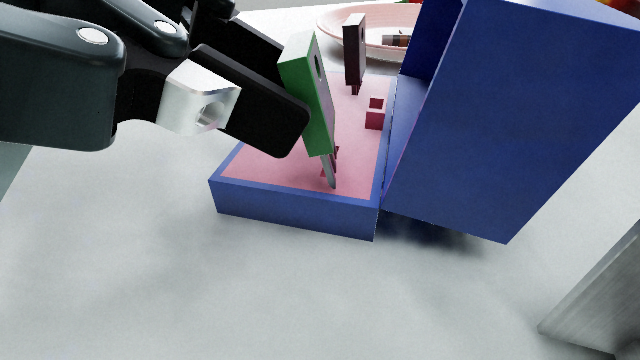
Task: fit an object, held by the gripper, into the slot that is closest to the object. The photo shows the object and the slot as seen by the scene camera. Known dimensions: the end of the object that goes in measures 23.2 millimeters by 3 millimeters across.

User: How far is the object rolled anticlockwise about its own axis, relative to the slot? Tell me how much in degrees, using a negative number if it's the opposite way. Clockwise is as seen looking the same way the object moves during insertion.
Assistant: 10
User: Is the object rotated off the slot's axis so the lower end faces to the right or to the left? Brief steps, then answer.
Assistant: Lower end at (334, 172)
50 mm back along its center line: (300, 56)
If it were straight, that would be at (339, 51)
The difference has a component of 38.9 px to the left
At about 3.07 px/mm, that's 38.9 / 3.07 = 12.7 mm
Its rear end leans asin(12.7 / 50) = 15° that way, so its lower end points to the right
Answer: Right
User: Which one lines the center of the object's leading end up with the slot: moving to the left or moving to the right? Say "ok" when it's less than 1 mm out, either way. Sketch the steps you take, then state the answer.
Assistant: Lower end at (334, 172), slot at (330, 160)
Gap along the axis ≈ 1.2 mm
Pushed straight in, it lands at (334, 175)
Its miss has a component of 5.2 px to the right
Scale that way ≈ 2.26 px/mm
Offset = 5.2 / 2.26 = 2.3 mm
Answer: Left
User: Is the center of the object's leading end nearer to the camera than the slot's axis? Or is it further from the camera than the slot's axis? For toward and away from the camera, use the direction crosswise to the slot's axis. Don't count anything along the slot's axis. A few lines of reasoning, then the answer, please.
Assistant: Lower end at (334, 172), slot at (330, 160)
Gap along the axis ≈ 1.2 mm
Pushed straight in, it lands at (334, 175)
Its miss has a component of 14.4 px nearer to the camera
Scale that way ≈ 1.37 px/mm
Offset = 14.4 / 1.37 = 10.5 mm
Answer: Nearer
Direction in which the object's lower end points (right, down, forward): [0.25, 0.75, 0.61]
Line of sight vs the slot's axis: 54°
